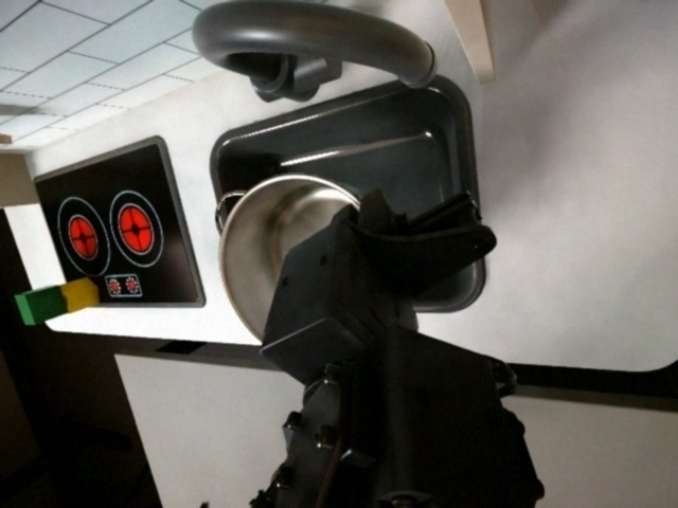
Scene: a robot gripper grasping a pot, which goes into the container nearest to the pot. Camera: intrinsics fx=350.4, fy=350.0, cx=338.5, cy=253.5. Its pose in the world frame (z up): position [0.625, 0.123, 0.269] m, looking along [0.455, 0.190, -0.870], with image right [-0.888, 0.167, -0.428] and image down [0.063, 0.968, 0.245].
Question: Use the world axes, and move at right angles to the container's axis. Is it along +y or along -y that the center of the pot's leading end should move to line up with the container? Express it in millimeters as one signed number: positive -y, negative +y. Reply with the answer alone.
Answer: 26.2

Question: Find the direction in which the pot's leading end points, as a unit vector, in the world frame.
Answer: [0.07, 0.03, -1.00]

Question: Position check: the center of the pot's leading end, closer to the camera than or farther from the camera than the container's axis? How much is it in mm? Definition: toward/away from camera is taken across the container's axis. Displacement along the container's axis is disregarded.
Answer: closer, 13.8 mm

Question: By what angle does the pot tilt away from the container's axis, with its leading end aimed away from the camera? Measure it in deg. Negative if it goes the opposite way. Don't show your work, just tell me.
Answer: 4

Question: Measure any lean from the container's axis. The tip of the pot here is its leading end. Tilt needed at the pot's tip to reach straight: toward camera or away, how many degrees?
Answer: Toward, 4°

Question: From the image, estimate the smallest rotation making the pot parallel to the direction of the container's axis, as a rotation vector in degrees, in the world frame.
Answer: [-2, 4, 0]

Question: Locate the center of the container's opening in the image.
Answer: [326, 215]

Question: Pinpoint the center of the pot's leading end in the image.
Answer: [332, 256]

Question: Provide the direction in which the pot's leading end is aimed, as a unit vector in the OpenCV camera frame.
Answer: [0.37, -0.21, 0.90]

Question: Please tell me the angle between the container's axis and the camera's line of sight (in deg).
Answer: 29°

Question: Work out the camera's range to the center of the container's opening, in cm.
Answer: 30.1 cm

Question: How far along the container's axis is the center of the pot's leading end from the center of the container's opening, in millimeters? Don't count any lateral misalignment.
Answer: 41.6 mm

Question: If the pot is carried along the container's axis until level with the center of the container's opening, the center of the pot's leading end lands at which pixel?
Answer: [354, 243]

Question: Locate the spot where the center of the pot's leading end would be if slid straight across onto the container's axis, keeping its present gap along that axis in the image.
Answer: [301, 224]
